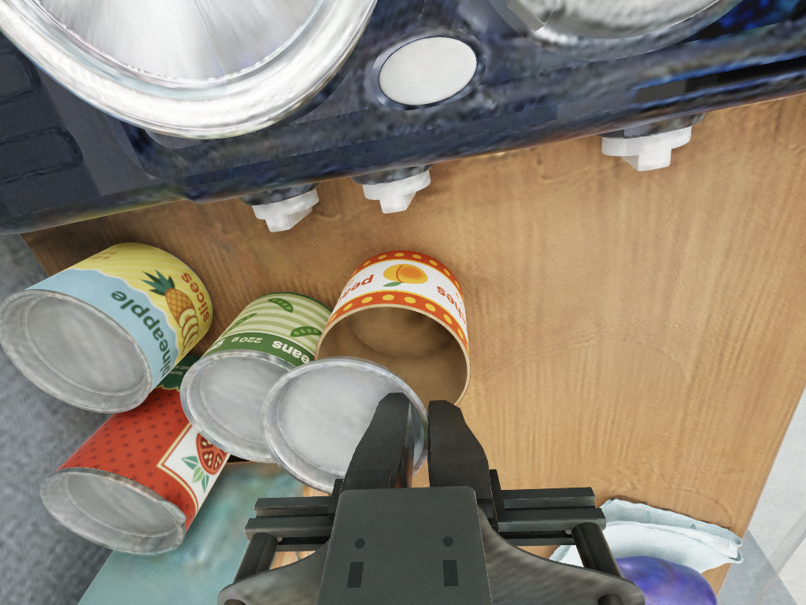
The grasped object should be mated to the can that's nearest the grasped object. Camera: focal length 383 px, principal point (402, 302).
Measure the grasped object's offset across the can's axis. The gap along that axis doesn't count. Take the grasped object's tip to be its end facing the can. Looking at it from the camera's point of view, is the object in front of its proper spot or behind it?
behind
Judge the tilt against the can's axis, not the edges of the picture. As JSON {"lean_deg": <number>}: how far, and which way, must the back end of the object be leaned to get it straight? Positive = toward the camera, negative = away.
{"lean_deg": -6}
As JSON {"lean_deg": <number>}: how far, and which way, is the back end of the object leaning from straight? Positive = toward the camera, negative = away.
{"lean_deg": 6}
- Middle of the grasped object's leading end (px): (349, 419)
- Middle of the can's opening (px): (391, 371)
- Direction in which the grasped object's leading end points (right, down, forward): [0.06, -0.40, 0.92]
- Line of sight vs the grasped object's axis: 42°
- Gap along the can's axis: 15 mm
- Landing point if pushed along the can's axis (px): (356, 393)
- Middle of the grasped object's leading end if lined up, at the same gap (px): (387, 396)
